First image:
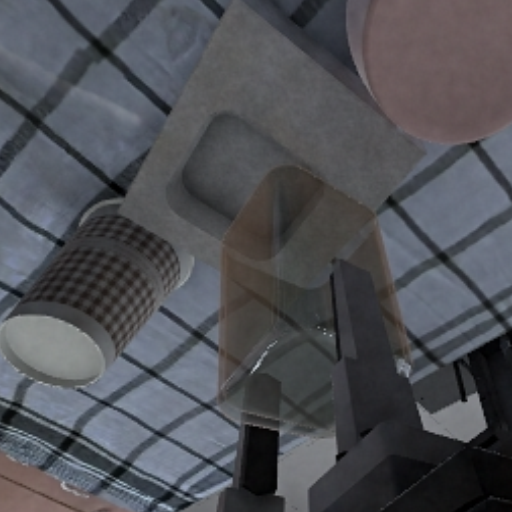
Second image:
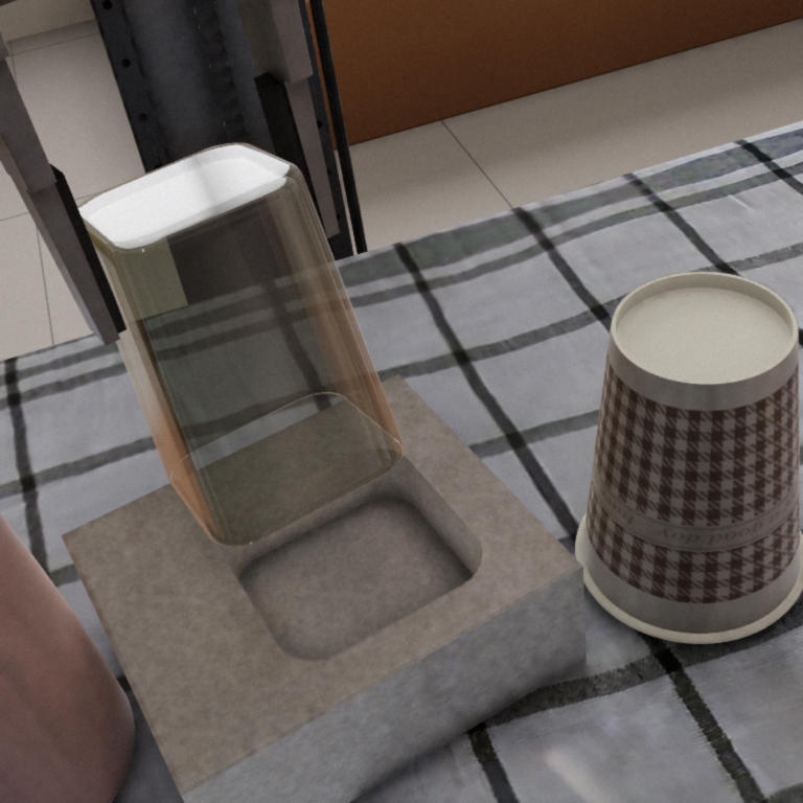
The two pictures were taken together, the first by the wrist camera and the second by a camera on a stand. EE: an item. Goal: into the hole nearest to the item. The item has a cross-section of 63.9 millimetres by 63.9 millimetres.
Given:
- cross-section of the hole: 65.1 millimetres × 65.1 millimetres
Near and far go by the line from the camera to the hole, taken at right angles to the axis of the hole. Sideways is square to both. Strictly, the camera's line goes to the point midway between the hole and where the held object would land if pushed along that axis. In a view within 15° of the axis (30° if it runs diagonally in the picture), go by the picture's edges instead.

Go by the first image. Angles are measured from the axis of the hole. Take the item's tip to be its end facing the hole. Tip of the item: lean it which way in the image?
Right

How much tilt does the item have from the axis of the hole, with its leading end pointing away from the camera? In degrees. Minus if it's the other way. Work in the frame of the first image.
-2

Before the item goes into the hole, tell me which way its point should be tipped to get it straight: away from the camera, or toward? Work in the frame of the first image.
Away

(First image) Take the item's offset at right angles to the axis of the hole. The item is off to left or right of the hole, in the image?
Right

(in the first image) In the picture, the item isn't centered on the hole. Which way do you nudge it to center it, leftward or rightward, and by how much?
Leftward, 33.1 mm

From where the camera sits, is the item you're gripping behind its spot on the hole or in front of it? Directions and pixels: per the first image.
Behind
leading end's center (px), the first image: (300, 234)
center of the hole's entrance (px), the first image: (244, 193)
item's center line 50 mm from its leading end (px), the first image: (308, 305)
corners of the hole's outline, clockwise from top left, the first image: (217, 98), (334, 183), (265, 268), (156, 202)
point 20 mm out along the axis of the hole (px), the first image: (234, 211)
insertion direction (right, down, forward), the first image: [0.01, -0.54, 0.84]
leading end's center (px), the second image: (283, 462)
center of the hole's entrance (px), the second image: (347, 544)
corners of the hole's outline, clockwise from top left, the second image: (205, 527), (388, 436), (500, 563), (297, 676)
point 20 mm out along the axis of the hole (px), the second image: (335, 498)
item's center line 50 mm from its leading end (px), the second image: (230, 323)
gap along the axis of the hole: 9.5 mm
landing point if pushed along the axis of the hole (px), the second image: (289, 483)
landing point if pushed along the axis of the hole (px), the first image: (302, 225)
